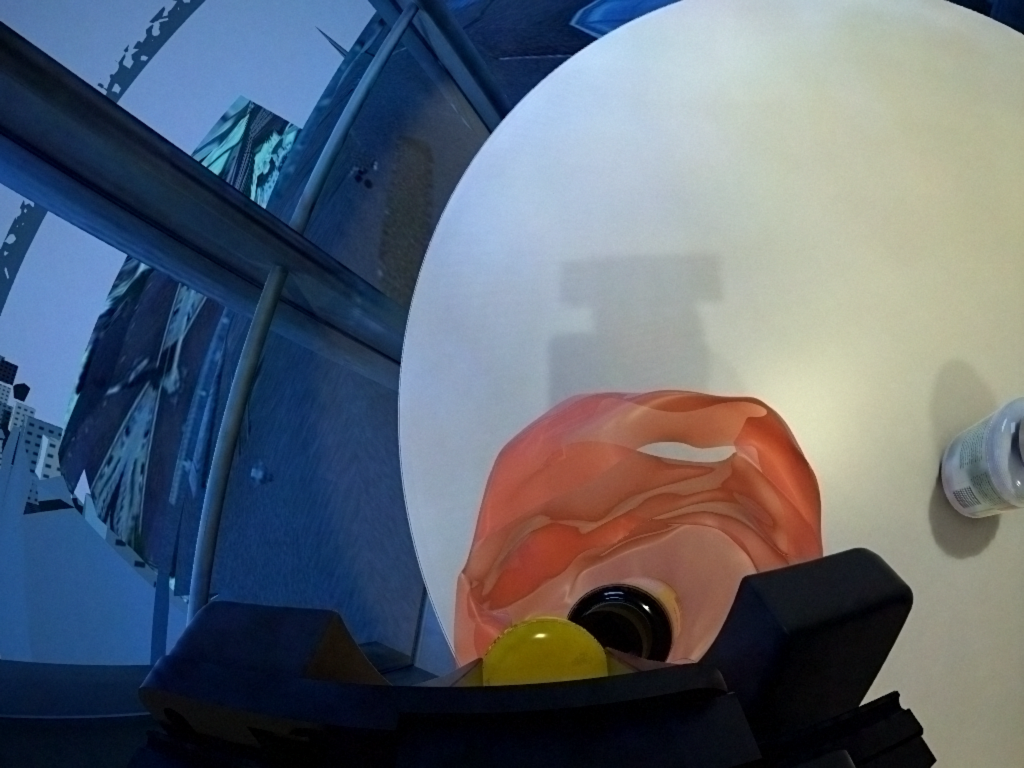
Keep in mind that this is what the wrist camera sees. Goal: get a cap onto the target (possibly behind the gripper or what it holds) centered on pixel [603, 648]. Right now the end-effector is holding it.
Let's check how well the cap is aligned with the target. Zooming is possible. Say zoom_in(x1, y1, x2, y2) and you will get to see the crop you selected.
zoom_in(420, 488, 700, 768)
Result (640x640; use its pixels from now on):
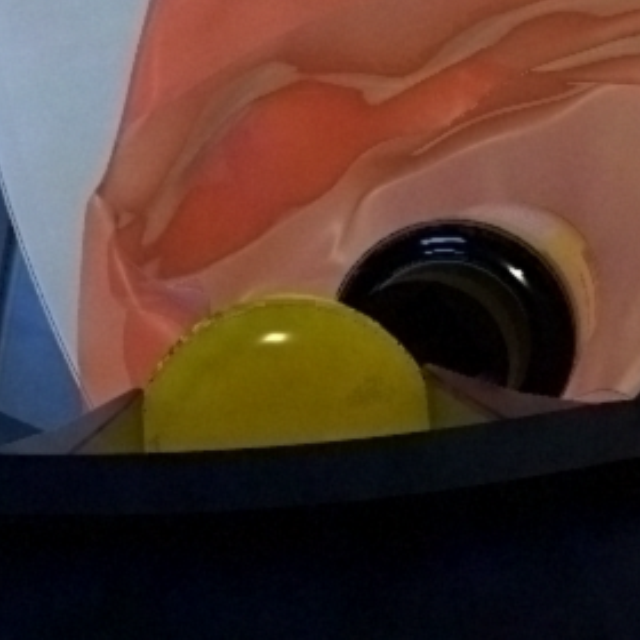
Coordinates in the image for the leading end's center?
[286, 424]
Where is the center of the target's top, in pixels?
[418, 366]
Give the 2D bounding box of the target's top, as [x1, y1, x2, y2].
[330, 279, 509, 451]
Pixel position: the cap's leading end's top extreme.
[286, 293]
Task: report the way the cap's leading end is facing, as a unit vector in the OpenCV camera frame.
[0.05, 0.37, 0.93]
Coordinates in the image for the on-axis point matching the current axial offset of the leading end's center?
[357, 414]
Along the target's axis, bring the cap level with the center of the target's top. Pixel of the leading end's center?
[359, 377]
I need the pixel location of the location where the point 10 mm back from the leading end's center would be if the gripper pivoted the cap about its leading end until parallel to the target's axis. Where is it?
[260, 440]
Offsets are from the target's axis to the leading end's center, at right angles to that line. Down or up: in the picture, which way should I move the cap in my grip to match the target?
up
